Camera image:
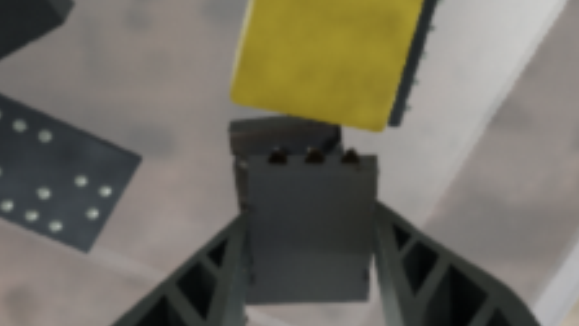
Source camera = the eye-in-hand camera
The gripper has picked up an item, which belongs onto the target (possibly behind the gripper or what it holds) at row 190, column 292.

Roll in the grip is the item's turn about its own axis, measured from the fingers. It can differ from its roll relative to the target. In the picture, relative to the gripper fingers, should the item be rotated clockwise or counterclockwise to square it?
It should be rotated counterclockwise.

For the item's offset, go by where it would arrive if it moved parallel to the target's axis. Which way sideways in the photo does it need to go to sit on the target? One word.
left

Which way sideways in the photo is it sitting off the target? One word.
right

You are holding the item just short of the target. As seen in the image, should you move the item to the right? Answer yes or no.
No

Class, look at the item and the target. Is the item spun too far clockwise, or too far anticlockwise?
clockwise

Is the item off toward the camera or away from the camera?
toward the camera

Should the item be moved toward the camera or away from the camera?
away from the camera

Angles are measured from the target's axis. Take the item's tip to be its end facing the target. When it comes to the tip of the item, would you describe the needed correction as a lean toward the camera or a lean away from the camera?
Away

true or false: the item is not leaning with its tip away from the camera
true

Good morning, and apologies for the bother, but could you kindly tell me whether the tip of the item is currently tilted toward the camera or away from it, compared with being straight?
Toward
